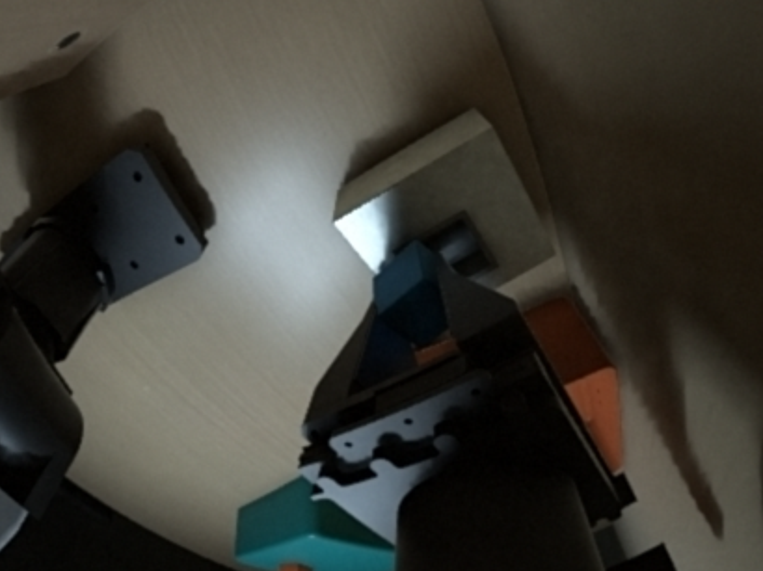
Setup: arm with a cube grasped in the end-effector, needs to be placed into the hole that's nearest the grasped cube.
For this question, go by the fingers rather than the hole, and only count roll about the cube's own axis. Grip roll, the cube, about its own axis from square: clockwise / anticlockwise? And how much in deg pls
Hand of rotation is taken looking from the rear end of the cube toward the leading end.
14 deg anticlockwise
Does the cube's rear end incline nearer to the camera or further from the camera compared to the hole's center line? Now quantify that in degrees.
1 deg further
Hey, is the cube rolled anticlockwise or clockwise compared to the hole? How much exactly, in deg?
14 deg anticlockwise
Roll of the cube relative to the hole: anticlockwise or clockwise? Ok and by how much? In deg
14 deg anticlockwise
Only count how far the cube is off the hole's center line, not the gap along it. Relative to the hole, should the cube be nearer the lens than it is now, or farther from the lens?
Nearer
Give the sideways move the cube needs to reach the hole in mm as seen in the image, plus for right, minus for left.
+17 mm
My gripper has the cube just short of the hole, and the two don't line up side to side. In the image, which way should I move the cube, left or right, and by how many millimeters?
Right, 17 mm
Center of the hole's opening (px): (447,259)
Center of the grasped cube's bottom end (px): (415,275)
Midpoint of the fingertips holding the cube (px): (417,278)
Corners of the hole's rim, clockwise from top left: (400,252), (461,217), (491,265), (434,296)
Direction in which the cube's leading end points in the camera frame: [-0.14, -0.46, 0.87]
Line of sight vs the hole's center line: 35 deg
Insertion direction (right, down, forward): [-0.13, -0.45, 0.88]
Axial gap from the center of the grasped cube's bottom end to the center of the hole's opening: 3 mm
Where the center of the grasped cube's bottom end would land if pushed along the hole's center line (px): (414,271)
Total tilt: 1 deg
